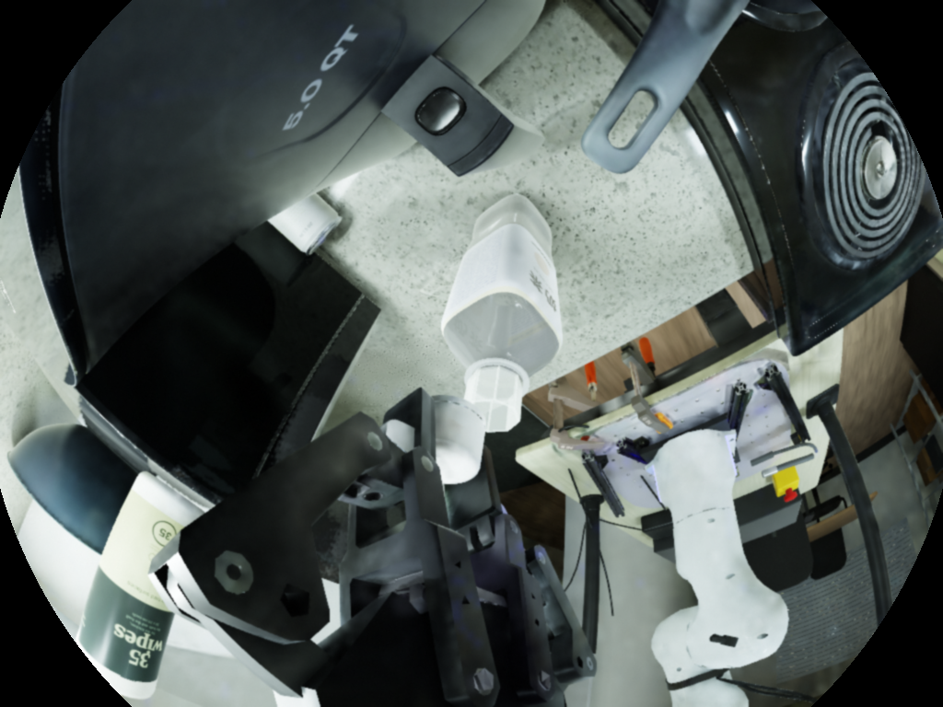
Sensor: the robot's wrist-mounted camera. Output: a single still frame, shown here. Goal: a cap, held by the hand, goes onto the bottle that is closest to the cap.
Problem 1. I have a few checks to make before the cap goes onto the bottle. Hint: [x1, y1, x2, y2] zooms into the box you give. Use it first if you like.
[320, 300, 540, 520]
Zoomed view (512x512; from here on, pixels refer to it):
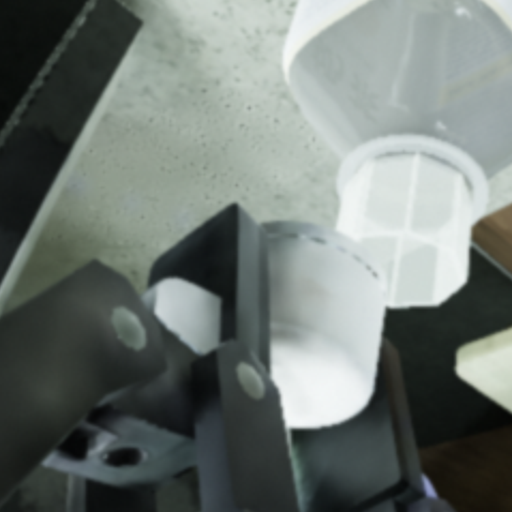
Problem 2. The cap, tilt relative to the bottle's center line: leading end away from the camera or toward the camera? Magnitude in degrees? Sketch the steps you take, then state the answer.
Leading end at (302, 279)
20 mm back along its center line: (279, 372)
If it were straight, that would be at (279, 376)
The difference has a component of 3.5 px toward the camera
At about 2.73 px/mm, that's 3.5 / 2.73 = 1.3 mm
Its back end leans asin(1.3 / 20) = 4° that way, so its leading end points away from the camera
=> away, 4°
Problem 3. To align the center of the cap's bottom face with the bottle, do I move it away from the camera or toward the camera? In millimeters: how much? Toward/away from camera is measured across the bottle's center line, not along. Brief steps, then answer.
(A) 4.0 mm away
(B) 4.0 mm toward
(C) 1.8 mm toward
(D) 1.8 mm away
Leading end at (302, 279), bottle at (398, 271)
Gap along the axis ≈ 8.7 mm
Pushed straight on, it lands at (311, 242)
Its miss has a component of 12.7 px toward the camera
Scale that way ≈ 3.14 px/mm
Offset = 12.7 / 3.14 = 4.0 mm
=> A
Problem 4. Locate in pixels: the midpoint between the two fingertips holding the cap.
(279, 304)
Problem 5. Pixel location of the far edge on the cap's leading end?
(296, 328)
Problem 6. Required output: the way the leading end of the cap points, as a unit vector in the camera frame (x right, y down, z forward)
[0.15, -0.63, 0.76]
